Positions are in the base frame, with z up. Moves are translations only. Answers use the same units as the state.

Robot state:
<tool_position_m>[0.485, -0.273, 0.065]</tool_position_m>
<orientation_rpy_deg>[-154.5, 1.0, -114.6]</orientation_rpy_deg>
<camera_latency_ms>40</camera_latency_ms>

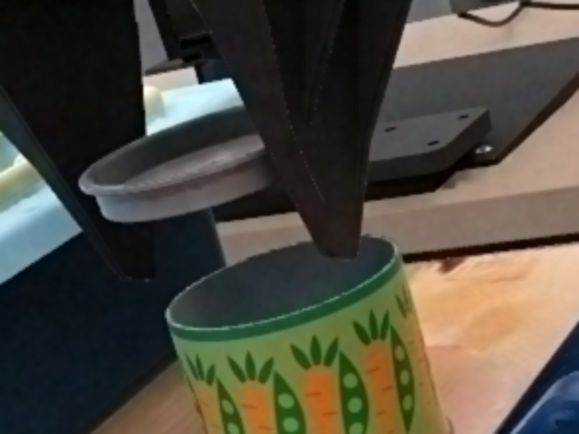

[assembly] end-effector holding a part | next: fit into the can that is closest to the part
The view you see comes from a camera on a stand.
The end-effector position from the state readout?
[0.485, -0.273, 0.065]

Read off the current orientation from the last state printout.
[-154.5, 1.0, -114.6]
